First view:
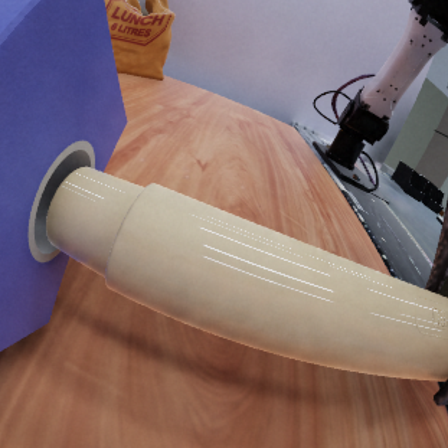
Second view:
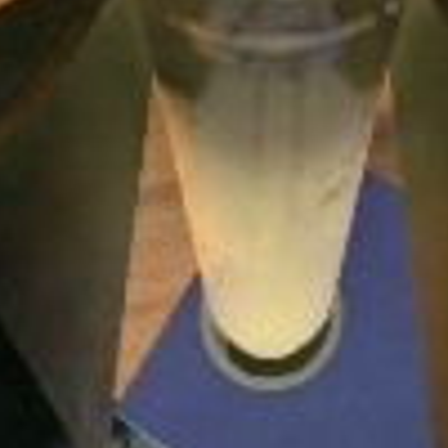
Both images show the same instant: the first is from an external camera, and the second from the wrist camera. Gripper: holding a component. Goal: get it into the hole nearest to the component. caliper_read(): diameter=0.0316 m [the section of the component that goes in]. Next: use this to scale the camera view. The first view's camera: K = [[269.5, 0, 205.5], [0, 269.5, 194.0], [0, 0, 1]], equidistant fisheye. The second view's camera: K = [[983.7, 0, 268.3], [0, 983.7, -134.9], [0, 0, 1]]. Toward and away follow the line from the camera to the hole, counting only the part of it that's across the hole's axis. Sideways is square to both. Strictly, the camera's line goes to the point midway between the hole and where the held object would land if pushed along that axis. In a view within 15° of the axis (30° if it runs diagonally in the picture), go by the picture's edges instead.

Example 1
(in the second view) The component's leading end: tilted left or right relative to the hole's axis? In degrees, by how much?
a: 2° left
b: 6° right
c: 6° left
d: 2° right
c

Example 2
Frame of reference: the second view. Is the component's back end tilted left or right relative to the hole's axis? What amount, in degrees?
6° right

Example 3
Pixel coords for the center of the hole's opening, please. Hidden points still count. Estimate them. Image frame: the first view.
(65, 202)

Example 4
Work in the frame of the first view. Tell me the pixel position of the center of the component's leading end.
(70, 206)

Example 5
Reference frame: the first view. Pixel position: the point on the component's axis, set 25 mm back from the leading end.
(146, 242)

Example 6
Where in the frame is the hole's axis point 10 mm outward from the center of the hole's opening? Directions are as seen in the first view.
(95, 215)

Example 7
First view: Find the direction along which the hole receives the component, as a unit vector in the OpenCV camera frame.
[-0.93, -0.35, -0.08]

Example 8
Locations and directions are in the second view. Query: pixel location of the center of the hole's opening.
(271, 310)

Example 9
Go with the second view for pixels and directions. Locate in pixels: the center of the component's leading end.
(269, 307)

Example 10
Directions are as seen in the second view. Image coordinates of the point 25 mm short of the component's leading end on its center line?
(269, 280)

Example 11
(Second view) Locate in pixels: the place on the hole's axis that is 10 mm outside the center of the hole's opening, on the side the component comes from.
(266, 300)

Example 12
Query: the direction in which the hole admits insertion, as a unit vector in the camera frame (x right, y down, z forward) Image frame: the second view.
[0.11, 0.61, 0.78]

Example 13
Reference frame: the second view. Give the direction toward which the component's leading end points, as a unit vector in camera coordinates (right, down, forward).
[0.00, 0.62, 0.79]

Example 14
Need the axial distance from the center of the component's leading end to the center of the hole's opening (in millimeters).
1.8

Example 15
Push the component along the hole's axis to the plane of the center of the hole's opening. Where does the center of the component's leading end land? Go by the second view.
(270, 309)

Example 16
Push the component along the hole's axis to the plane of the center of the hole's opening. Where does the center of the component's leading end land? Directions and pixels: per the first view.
(65, 203)

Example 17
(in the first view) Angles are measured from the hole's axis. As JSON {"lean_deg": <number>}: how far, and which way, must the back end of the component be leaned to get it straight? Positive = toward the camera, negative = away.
{"lean_deg": -5}

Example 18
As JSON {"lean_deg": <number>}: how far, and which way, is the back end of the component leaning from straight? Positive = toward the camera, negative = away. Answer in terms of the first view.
{"lean_deg": 5}

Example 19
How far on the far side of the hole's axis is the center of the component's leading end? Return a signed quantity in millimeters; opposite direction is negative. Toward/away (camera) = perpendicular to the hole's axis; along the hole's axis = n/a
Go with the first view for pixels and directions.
0.4

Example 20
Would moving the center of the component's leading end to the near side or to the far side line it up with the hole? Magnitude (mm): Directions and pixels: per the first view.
0.4 mm to the near side
